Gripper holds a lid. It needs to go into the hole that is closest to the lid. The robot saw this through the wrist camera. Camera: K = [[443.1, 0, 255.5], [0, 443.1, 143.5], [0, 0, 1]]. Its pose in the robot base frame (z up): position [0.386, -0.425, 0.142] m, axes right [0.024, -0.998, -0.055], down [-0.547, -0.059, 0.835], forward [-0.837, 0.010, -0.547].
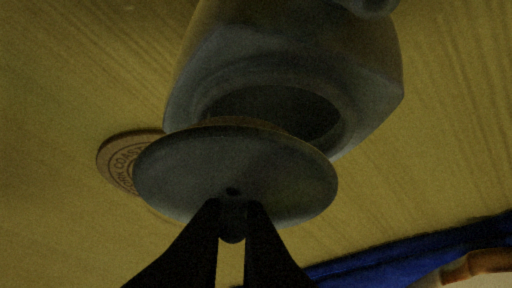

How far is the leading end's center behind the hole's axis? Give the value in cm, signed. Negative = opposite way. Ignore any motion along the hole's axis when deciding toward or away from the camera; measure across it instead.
0.07

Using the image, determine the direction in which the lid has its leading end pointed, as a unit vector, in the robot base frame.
[-0.02, 0.02, -1.00]

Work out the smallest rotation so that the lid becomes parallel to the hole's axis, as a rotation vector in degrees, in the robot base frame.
[-1, -1, 0]

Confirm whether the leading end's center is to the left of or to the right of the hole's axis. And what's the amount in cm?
Left, 1.02 cm

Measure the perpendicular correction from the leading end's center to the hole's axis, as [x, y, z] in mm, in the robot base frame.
[0.6, -10.2, 0.0]

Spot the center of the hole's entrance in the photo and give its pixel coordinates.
[274, 131]

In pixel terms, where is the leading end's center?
[237, 153]

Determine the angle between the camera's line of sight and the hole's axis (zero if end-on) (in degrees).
55°

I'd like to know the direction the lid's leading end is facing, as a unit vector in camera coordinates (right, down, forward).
[0.04, -0.83, 0.56]

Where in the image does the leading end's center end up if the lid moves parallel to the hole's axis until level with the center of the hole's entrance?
[239, 130]

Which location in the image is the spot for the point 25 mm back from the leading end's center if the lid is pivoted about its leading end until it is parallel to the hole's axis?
[230, 236]
